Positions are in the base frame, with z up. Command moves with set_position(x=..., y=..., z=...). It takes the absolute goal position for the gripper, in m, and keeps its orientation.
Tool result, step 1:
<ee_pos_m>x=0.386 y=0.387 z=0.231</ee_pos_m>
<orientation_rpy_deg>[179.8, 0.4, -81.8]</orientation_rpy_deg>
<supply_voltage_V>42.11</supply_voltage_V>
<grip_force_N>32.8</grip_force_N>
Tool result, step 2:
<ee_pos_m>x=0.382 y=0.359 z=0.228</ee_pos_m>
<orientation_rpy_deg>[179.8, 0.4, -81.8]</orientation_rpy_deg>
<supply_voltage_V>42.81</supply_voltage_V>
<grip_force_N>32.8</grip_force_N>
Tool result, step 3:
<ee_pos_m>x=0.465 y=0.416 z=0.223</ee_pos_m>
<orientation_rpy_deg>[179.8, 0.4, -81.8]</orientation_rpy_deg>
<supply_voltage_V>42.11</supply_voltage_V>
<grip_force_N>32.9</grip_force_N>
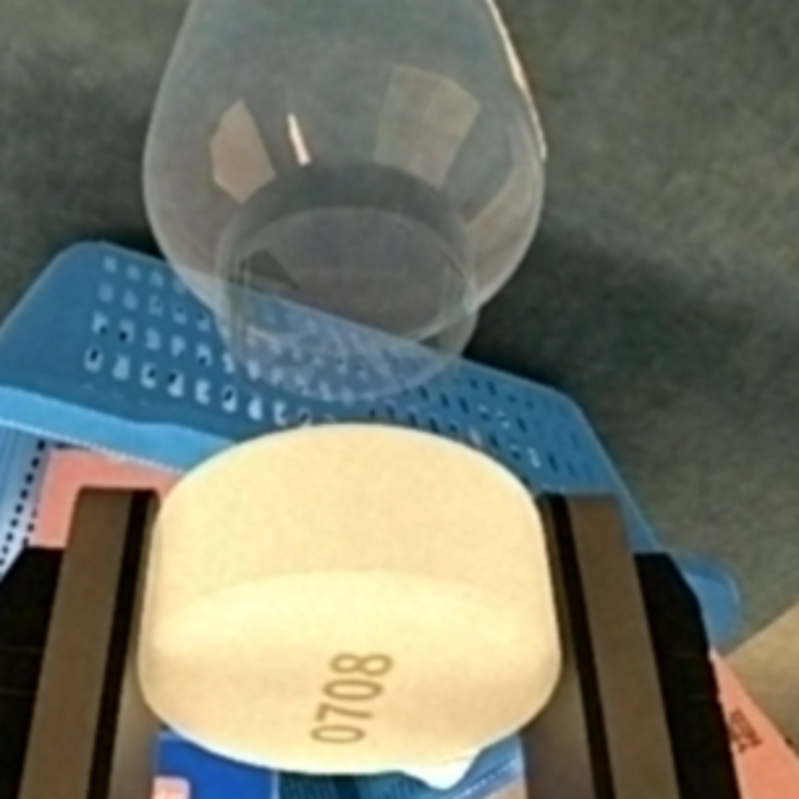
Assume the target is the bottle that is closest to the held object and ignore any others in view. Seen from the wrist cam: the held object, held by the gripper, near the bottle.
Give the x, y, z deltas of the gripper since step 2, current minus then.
x=0.083 y=0.057 z=-0.005
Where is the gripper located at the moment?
x=0.465 y=0.416 z=0.223
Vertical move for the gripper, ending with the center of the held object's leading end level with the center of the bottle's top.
set_position(x=0.465, y=0.416, z=0.189)
